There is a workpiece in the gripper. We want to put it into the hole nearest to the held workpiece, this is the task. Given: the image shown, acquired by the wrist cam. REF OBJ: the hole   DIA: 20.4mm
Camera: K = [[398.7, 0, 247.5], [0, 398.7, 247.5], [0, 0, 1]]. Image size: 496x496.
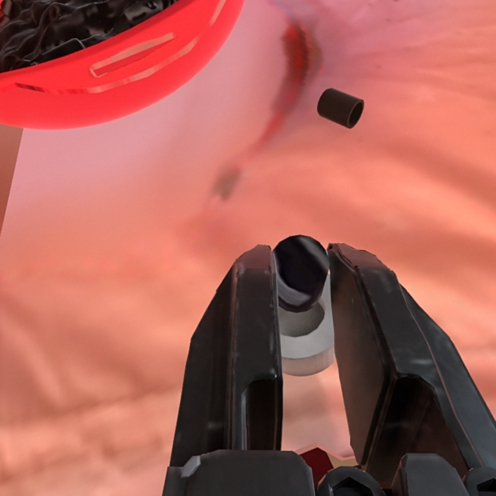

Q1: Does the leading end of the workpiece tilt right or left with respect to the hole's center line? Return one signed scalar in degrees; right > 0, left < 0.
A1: -7

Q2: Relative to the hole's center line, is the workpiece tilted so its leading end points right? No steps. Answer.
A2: No

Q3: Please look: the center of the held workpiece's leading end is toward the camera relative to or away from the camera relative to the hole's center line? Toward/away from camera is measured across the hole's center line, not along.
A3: Toward
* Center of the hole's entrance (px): (294, 307)
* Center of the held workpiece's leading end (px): (296, 288)
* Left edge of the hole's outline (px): (264, 312)
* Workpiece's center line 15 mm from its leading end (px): (299, 264)
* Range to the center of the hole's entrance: 13.7 cm
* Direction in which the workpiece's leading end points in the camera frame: [0.05, 0.49, 0.87]
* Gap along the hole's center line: 23 mm
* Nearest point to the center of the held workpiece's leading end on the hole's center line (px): (288, 279)
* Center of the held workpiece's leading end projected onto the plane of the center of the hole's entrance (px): (300, 315)
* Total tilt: 7°
